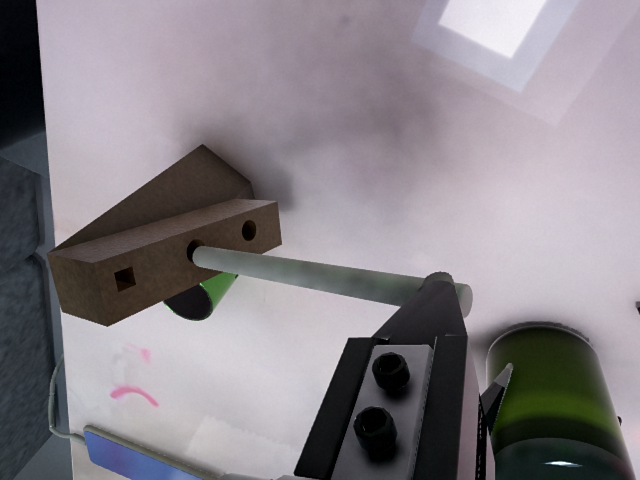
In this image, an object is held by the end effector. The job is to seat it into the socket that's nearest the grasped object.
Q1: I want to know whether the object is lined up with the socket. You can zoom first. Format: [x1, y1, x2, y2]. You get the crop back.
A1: [150, 190, 280, 320]
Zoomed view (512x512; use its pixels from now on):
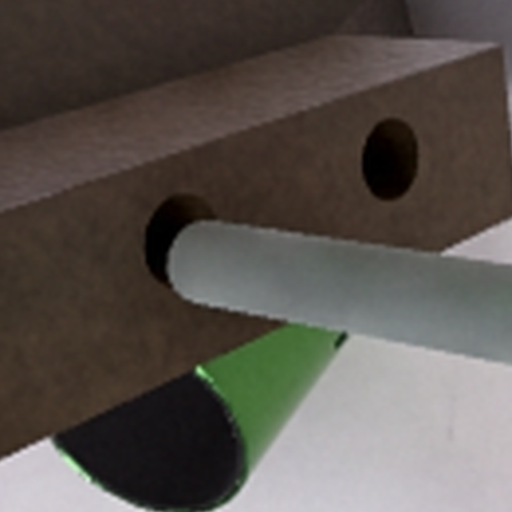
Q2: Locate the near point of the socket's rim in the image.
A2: (144, 235)
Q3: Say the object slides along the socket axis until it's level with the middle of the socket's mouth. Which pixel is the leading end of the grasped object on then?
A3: (148, 253)
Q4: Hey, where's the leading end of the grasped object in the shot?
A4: (200, 261)
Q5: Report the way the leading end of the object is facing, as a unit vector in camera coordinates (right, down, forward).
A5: [-0.76, -0.07, 0.65]
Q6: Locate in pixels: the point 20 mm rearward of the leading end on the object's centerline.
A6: (330, 283)
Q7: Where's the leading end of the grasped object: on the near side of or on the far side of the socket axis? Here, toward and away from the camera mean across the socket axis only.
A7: Near side
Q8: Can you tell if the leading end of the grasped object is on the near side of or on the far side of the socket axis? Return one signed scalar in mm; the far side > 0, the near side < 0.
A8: -4
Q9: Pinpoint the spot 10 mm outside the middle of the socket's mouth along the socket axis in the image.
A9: (253, 251)
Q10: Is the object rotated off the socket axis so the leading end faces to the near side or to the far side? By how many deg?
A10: 8° to the far side
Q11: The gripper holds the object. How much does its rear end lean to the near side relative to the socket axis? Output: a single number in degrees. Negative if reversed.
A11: 8
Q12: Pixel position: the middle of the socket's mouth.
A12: (182, 241)
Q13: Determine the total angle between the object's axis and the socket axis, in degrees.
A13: 9
